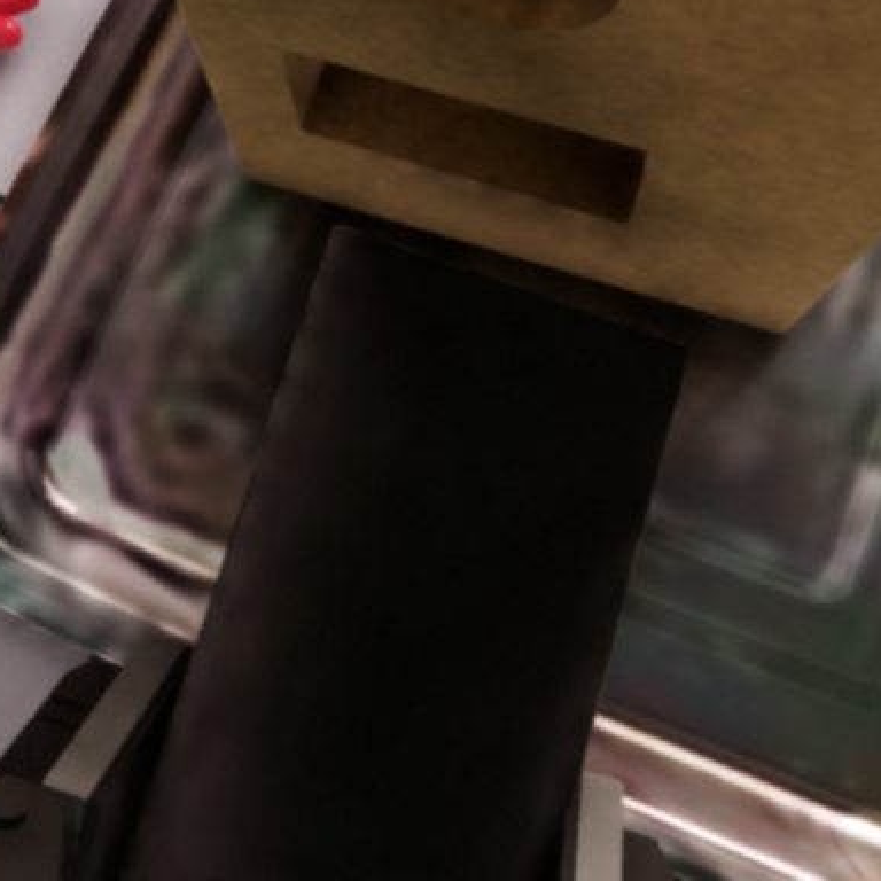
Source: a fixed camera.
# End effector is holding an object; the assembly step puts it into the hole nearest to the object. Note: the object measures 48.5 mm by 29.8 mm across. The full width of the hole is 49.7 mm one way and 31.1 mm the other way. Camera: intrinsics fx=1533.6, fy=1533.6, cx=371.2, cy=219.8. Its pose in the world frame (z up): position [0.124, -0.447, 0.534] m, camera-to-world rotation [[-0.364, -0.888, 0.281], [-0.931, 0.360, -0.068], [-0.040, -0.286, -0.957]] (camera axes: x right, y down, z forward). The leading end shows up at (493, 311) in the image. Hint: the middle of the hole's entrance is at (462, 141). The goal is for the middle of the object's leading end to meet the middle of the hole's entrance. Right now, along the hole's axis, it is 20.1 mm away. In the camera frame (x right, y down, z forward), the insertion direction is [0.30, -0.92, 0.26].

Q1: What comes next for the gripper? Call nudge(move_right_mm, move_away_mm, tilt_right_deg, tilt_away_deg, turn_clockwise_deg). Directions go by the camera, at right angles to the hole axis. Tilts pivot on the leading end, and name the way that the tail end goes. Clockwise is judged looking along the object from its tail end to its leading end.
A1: nudge(-10.8, -5.3, 0, 5, -9)
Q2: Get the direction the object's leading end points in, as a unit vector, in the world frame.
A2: [0.78, -0.62, -0.08]
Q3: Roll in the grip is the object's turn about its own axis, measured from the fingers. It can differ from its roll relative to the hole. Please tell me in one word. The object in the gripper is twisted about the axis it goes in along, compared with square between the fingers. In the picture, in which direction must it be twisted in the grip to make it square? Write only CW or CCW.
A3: CCW
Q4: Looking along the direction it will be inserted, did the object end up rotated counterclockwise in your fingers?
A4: No
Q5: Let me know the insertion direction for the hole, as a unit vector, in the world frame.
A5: [0.78, -0.63, 0.00]
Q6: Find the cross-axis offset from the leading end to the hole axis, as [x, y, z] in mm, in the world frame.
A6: [6.6, 8.2, 5.9]
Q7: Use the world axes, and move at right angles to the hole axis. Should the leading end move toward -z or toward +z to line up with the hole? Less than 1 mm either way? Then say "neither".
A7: +z
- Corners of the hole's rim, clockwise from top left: (279, 47), (656, 154), (626, 224), (299, 130)
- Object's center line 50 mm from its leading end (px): (385, 678)
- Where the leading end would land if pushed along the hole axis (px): (534, 176)
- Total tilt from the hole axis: 4.8°
